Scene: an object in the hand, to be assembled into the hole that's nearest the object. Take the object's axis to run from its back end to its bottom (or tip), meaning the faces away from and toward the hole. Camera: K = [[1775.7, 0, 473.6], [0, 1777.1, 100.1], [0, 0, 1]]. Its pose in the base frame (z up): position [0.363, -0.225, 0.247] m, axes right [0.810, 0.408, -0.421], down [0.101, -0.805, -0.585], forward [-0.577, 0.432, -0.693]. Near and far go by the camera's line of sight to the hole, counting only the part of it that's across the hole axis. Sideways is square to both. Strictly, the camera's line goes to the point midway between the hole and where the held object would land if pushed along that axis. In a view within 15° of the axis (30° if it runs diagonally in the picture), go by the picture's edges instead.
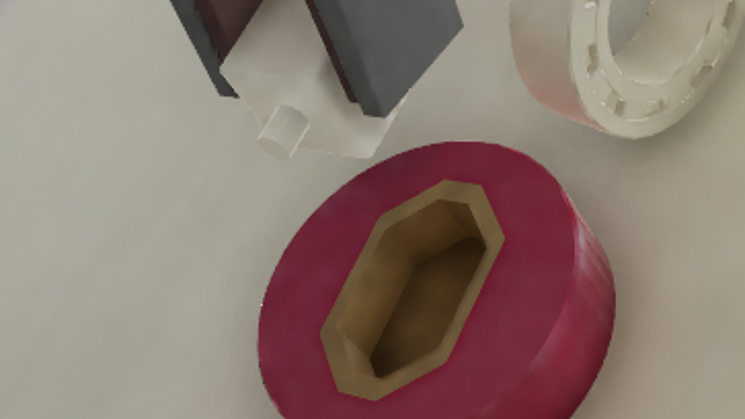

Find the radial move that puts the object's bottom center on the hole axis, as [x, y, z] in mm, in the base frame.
[3.2, -13.3, 0.0]
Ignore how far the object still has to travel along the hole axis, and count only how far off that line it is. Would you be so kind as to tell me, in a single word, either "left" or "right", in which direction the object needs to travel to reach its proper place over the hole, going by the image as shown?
left
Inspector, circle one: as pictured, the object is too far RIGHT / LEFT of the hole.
Right
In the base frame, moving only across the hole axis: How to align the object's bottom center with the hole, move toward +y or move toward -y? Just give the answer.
-y
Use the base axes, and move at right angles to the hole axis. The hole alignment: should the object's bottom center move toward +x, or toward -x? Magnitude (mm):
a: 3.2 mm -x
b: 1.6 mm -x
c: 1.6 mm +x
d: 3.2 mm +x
d
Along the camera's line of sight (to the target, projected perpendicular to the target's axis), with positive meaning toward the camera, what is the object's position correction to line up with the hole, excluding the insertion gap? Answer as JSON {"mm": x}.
{"mm": 9.6}
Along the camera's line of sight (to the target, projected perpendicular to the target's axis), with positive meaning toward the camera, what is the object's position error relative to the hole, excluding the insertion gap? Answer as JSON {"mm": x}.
{"mm": -9.6}
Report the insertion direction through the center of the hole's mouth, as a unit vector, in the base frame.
[0.00, 0.00, -1.00]
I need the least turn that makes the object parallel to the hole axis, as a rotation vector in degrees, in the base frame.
[3, 0, 0]
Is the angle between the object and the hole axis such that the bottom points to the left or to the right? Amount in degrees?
2 degrees left
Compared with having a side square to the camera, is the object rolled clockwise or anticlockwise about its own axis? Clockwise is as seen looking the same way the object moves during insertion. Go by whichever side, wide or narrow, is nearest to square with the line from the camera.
anticlockwise
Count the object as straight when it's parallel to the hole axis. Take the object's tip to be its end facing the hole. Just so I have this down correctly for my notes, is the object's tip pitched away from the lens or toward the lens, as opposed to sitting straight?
Toward
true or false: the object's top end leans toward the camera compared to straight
false
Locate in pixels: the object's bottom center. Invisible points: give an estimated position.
(351, 106)
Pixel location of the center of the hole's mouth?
(411, 286)
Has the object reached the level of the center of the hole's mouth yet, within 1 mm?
no
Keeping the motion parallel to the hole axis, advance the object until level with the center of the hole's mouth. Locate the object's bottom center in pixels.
(432, 206)
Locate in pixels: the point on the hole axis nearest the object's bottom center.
(327, 188)
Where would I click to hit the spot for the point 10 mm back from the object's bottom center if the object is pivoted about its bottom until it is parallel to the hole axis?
(317, 63)
